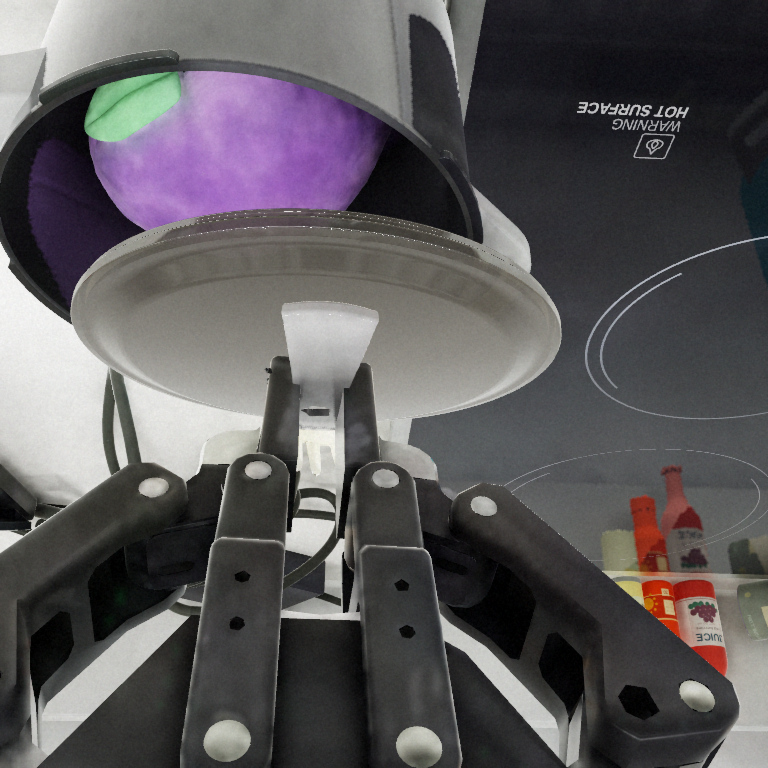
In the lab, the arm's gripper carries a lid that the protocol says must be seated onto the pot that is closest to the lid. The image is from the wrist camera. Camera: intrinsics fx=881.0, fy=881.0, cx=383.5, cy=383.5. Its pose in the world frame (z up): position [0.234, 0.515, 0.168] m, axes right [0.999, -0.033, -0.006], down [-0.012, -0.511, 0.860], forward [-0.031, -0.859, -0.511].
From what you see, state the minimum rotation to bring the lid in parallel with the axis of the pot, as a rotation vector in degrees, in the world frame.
[-10, 1, 0]
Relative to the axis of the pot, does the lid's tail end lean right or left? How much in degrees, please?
right, 1 degree
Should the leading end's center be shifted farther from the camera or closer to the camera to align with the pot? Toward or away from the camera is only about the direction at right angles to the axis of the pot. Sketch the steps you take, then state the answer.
Leading end at (320, 330), pot at (240, 255)
Gap along the axis ≈ 16.6 mm
Pushed straight on, it lands at (323, 275)
Its miss has a component of 11.5 px farther from the camera
Scale that way ≈ 2.52 px/mm
Offset = 11.5 / 2.52 = 4.6 mm
Answer: closer
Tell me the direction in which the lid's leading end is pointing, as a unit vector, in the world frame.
[0.02, 0.18, -0.98]
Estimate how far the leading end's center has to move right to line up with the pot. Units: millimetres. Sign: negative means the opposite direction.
-20.6
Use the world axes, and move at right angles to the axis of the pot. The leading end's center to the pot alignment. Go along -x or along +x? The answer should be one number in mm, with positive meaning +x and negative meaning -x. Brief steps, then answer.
Move right ≈ -20.6 mm, along [0.98, -0.18, 0.00]
Move farther from the camera ≈ -4.5 mm, along [-0.18, -0.98, 0.00]
x: -20.6 × 0.98 + -4.5 × -0.18 = -19.4 mm
Answer: -19.4
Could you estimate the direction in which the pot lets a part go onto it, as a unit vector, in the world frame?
[0.00, 0.00, -1.00]
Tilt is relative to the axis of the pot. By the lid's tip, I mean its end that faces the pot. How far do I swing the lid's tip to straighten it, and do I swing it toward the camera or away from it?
10°, away from the camera
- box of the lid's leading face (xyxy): [80, 206, 553, 405]
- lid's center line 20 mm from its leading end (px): (316, 409)
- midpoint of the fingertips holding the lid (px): (317, 391)
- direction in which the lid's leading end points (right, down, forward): [0.02, -0.94, 0.35]
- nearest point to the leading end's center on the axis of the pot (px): (234, 311)
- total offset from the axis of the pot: 21.1 mm
